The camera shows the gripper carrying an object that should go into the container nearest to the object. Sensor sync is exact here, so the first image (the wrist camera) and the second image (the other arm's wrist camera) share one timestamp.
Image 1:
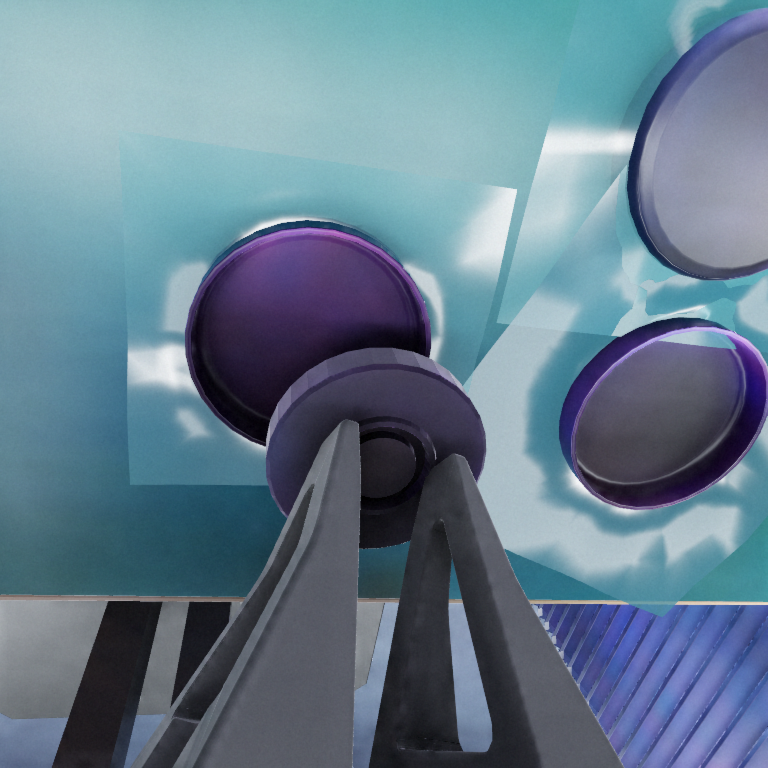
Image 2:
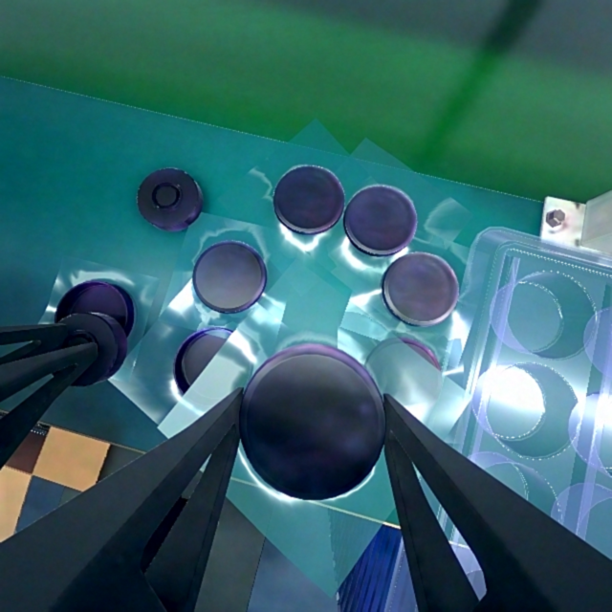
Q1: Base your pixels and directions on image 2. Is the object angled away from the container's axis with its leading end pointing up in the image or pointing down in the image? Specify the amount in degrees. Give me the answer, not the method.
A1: Up, 1°

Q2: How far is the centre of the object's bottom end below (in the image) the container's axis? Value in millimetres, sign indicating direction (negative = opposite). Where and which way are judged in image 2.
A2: 25

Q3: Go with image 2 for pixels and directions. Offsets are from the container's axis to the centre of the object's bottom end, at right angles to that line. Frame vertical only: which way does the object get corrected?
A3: Toward the top

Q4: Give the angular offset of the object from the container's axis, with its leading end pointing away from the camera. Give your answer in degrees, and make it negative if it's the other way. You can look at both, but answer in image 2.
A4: 0

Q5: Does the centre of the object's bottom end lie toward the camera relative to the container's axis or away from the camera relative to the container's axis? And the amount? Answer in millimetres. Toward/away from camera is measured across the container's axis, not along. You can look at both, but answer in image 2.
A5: Toward, 12 mm

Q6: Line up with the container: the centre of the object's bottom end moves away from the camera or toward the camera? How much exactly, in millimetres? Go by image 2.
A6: Away, 12 mm
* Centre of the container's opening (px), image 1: (312, 351)
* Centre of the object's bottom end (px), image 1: (372, 439)
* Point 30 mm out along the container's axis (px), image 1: (318, 408)
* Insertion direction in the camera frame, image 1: [-0.15, -0.44, 0.88]
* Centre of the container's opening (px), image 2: (90, 316)
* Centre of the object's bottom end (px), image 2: (95, 347)
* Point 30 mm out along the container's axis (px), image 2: (49, 314)
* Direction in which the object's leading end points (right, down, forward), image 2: [0.01, 0.08, 1.00]
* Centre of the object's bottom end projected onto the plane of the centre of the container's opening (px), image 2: (102, 346)
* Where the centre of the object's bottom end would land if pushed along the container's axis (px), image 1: (369, 427)
